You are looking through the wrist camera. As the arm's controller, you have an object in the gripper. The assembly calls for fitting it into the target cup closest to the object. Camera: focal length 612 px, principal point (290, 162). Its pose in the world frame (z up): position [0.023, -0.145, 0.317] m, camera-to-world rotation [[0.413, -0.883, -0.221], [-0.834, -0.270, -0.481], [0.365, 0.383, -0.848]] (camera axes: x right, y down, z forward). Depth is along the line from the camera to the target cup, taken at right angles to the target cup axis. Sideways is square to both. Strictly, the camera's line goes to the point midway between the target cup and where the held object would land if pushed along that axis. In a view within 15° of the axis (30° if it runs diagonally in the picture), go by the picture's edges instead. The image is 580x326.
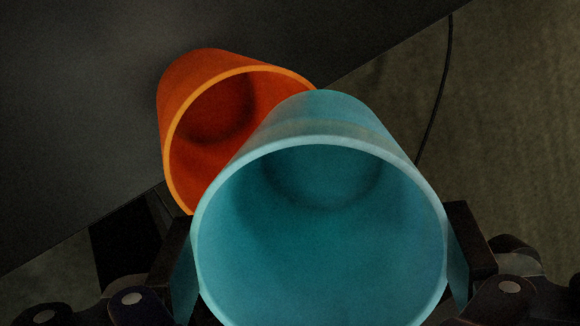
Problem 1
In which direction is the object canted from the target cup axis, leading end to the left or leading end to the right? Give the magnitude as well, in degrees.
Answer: Right, 18°

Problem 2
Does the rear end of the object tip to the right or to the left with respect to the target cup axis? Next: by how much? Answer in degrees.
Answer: Left, 18°

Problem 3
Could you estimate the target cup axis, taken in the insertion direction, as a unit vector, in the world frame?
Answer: [0.00, 0.00, -1.00]

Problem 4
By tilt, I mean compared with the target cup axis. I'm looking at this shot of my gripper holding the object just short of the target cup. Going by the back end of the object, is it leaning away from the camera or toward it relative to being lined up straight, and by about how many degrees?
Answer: Toward the camera, 17°

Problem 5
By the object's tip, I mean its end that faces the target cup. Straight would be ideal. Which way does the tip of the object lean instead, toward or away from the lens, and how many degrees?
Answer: Away from the lens, 17°

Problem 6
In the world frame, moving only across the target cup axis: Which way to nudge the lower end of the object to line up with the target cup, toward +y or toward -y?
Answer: +y

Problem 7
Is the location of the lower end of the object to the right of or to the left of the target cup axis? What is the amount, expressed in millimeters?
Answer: Right, 21.3 mm

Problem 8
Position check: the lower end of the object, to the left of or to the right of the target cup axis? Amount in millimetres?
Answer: Right, 21.3 mm

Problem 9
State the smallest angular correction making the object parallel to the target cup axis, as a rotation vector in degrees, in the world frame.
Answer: [22, 10, 0]

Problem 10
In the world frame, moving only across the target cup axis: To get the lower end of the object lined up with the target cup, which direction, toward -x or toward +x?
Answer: -x
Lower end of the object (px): (321, 151)
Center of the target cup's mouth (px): (254, 154)
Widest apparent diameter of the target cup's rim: 170 px
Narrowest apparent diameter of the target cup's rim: 149 px
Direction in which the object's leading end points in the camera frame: [0.05, -0.40, 0.92]
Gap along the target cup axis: 16.2 mm
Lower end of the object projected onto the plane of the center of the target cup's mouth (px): (306, 138)
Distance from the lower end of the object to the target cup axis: 24.8 mm
